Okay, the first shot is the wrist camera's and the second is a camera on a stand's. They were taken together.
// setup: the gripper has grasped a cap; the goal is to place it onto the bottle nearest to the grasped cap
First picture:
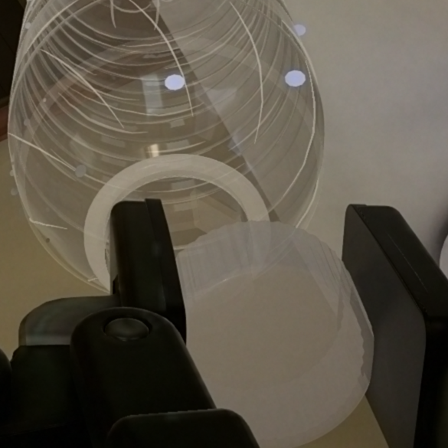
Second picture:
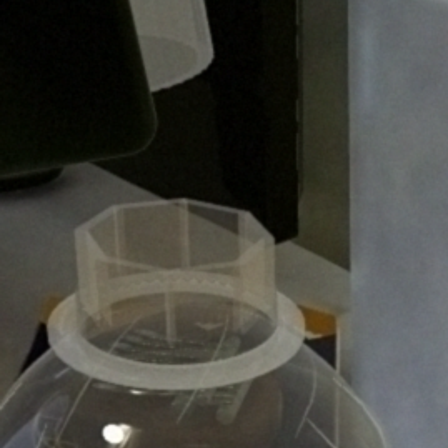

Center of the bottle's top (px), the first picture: [182, 281]
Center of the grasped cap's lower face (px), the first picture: [253, 312]
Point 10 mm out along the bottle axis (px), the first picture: [186, 320]
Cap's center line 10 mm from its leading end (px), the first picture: [264, 349]
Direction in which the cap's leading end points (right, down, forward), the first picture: [0.00, -0.31, 0.95]
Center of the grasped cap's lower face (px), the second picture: [90, 65]
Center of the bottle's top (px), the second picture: [176, 234]
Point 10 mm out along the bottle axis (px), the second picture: [172, 159]
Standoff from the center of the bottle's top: 19 mm
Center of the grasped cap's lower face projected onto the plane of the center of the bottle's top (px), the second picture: [100, 209]
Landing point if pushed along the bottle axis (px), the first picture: [238, 238]
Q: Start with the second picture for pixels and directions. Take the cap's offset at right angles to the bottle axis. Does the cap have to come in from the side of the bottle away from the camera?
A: Yes
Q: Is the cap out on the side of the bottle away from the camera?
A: Yes
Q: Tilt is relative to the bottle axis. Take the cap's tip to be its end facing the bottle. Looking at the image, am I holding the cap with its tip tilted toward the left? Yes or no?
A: No
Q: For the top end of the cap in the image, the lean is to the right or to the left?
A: left
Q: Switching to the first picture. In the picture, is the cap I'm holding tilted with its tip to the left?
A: Yes
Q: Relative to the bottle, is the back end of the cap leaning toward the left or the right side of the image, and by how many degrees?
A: Toward the right side, 2 degrees
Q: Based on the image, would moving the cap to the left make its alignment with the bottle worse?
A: No
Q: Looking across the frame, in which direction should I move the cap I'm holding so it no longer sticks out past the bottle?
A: To the left.
